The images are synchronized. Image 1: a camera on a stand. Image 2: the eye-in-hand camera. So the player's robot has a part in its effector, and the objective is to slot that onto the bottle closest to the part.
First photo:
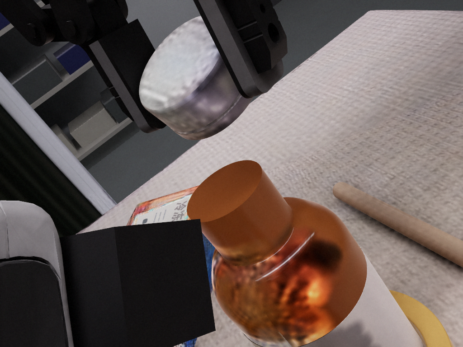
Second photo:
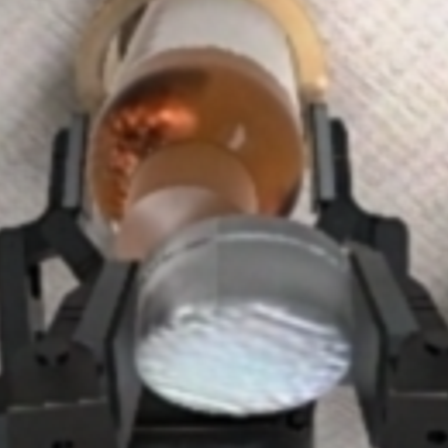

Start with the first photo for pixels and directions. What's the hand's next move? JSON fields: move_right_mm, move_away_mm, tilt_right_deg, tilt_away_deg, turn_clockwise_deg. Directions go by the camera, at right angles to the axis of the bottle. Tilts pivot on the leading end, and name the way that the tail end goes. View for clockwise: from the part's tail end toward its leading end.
{"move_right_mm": -18.5, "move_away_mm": -1.3, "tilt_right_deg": 13, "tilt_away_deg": 15, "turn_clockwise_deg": 0}
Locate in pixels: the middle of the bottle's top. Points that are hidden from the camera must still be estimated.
(223, 189)
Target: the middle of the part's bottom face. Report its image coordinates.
(215, 91)
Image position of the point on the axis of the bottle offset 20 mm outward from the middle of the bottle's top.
(195, 151)
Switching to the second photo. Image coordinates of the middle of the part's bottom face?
(244, 282)
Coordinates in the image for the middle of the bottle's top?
(186, 249)
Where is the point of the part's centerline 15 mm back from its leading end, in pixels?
(246, 348)
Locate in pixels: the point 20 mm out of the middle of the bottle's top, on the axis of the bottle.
(182, 297)
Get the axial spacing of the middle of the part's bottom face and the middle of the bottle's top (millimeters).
34.0 mm
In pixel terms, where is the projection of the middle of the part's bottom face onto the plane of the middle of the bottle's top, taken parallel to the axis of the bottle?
(240, 200)
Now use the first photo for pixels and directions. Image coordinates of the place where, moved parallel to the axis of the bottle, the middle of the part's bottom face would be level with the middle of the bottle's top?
(261, 161)
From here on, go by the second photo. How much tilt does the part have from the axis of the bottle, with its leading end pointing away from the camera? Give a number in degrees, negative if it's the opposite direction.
-19.5
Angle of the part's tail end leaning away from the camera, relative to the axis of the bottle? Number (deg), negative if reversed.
19.5
